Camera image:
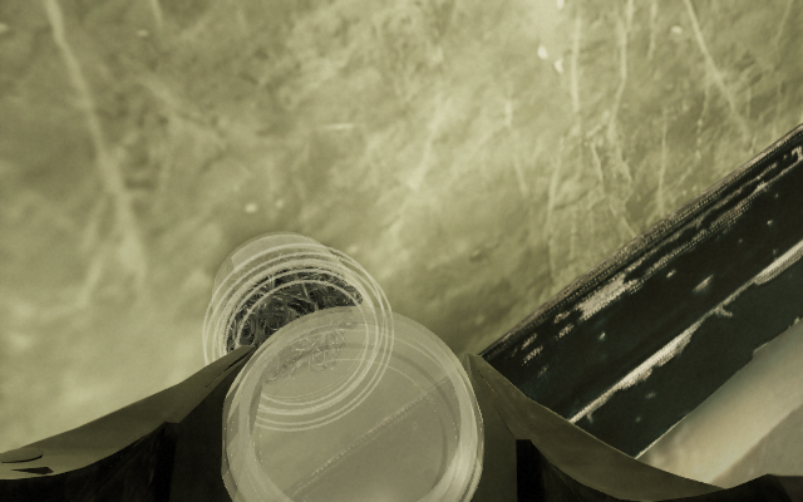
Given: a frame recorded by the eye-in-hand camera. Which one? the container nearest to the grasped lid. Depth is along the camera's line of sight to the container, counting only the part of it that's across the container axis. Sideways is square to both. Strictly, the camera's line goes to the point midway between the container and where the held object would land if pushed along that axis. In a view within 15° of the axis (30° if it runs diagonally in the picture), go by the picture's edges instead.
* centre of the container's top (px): (305, 344)
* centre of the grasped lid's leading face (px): (355, 423)
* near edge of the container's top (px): (270, 278)
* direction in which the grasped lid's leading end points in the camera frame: [-0.01, -0.16, 0.99]
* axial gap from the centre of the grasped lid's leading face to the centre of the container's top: 42.7 mm
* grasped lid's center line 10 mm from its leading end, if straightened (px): (367, 447)
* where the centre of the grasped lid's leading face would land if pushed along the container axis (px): (317, 353)
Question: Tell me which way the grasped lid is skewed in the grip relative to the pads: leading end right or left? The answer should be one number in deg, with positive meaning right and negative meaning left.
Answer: 0
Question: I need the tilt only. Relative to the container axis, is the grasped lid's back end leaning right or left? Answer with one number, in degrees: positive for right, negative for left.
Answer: -17
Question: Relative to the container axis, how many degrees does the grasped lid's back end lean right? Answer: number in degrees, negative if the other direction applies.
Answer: -17
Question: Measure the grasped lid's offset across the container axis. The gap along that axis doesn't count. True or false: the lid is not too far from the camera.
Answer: False
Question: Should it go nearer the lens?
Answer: Yes
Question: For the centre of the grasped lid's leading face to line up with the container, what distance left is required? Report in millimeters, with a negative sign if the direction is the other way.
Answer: 2.1
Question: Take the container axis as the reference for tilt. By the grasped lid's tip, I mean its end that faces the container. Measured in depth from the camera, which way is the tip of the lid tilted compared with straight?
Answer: Away from the camera
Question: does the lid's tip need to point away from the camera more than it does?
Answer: no
